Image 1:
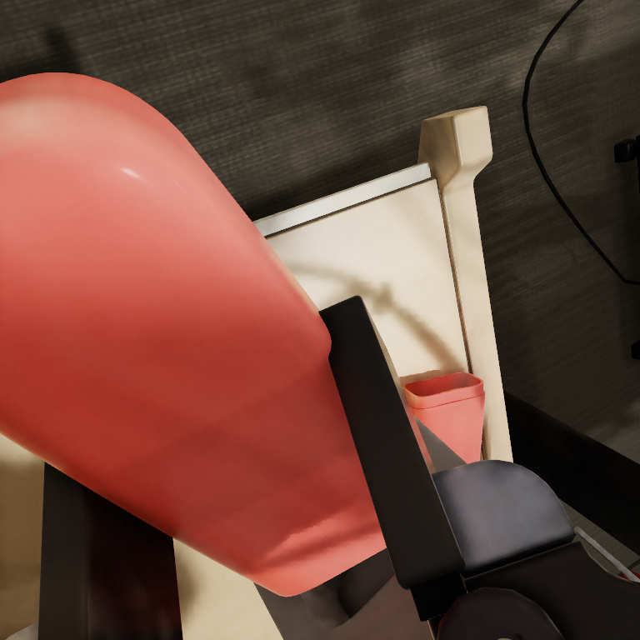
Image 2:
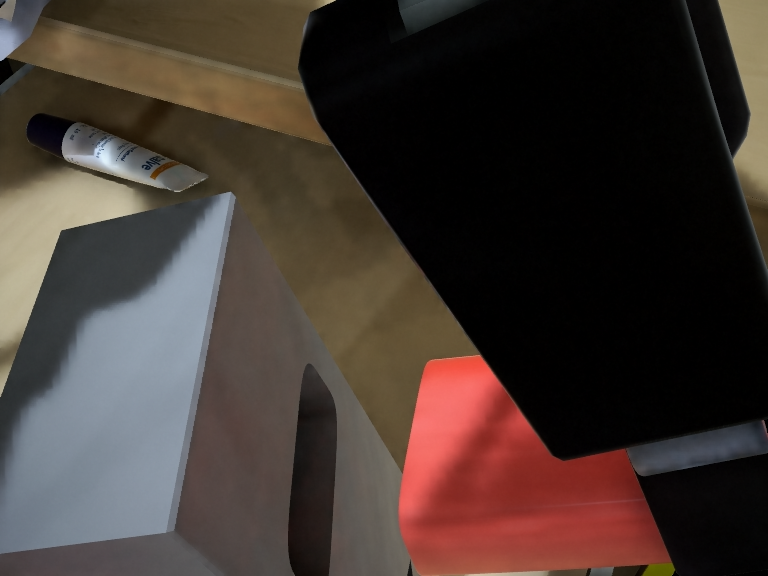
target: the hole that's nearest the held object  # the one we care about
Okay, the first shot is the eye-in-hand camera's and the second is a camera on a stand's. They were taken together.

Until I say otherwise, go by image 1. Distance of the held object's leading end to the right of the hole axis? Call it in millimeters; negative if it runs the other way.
4.3

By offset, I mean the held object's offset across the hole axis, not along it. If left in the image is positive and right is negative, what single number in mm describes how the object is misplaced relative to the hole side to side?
-4.3 mm

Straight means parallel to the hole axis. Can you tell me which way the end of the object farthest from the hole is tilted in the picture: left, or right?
Right

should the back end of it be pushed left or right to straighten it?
left

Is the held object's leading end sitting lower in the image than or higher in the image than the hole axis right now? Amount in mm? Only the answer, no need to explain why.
Lower, 1.9 mm

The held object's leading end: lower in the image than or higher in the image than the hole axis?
Lower

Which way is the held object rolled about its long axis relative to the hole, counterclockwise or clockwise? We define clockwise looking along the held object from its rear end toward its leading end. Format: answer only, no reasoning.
Clockwise

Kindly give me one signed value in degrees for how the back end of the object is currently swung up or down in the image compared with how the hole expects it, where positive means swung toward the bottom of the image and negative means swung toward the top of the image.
-2°

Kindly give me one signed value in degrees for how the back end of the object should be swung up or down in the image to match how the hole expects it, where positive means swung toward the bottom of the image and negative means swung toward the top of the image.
+2°
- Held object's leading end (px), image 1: [347, 521]
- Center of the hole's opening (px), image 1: [368, 541]
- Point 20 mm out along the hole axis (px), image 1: [337, 520]
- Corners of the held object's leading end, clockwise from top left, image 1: [257, 530], [409, 442], [450, 512], [278, 609]
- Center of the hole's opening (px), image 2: [315, 474]
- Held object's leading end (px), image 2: [424, 459]
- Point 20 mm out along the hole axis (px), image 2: [409, 461]
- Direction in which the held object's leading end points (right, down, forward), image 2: [-0.95, 0.13, 0.29]
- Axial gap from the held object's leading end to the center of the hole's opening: 24.0 mm
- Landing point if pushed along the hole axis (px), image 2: [307, 476]
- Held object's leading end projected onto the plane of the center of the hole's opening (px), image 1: [383, 546]
